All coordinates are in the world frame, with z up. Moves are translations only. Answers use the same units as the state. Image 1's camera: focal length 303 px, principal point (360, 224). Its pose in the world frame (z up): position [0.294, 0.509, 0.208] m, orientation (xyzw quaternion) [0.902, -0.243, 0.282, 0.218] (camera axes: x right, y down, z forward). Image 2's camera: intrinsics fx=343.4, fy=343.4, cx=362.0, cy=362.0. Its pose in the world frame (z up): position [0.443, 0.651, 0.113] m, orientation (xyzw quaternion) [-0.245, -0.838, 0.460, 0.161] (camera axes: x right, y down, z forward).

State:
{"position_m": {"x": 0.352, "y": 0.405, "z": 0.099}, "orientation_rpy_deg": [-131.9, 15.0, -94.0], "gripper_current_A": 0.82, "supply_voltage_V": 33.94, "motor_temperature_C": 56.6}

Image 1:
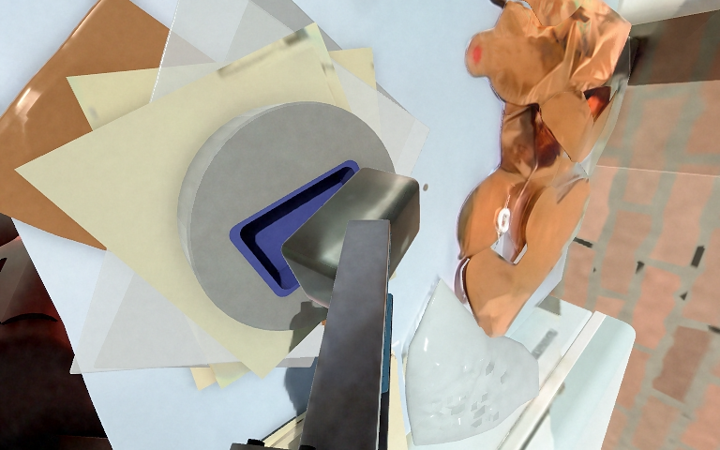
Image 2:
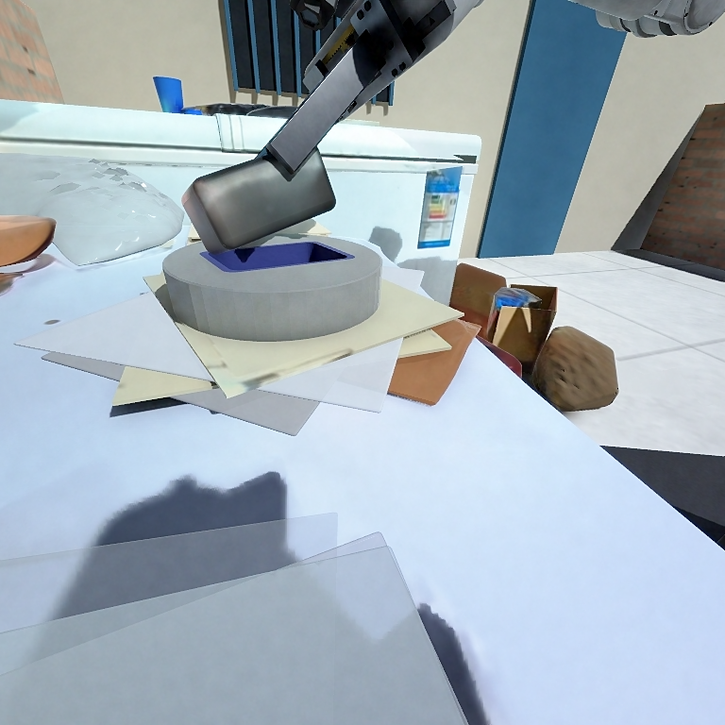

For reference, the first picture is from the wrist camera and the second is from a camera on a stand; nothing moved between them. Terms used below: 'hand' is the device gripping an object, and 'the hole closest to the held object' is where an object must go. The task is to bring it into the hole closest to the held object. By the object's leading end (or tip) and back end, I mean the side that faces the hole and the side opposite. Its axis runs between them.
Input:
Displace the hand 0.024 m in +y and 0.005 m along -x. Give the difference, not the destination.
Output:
{"x": -0.005, "y": 0.024, "z": 0.000}
